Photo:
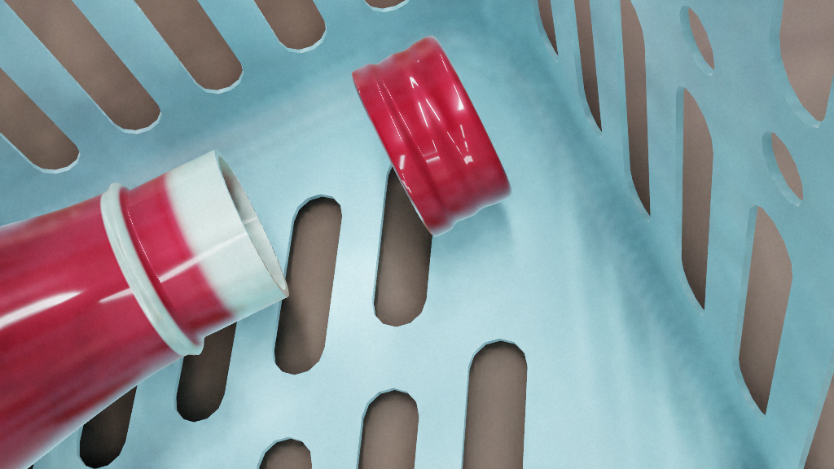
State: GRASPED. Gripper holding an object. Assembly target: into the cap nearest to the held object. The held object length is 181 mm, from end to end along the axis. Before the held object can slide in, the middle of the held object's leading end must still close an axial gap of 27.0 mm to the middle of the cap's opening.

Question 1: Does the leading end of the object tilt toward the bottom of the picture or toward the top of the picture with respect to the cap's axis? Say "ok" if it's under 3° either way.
ok

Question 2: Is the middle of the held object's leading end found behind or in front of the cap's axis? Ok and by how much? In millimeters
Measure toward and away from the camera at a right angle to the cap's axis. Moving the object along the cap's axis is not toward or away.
Can't tell exactly from this view: probably between 15.0 mm in front and 1.0 mm behind. I'd look again from closer, or from another side.

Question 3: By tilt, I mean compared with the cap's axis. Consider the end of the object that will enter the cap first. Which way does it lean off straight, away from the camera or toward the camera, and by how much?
Away from the camera, 5°

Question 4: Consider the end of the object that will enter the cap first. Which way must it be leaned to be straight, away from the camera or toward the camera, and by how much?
Toward the camera, 5°
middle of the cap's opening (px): (392, 156)
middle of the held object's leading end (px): (252, 223)
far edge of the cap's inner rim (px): (395, 154)
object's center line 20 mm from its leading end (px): (149, 272)
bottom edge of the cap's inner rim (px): (429, 230)
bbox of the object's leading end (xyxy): [214, 149, 288, 296]
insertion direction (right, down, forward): [0.89, -0.45, -0.06]
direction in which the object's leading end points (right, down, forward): [0.90, -0.43, 0.02]
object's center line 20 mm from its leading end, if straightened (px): (152, 274)
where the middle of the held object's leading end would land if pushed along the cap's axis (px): (389, 153)
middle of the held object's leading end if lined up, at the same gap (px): (256, 224)
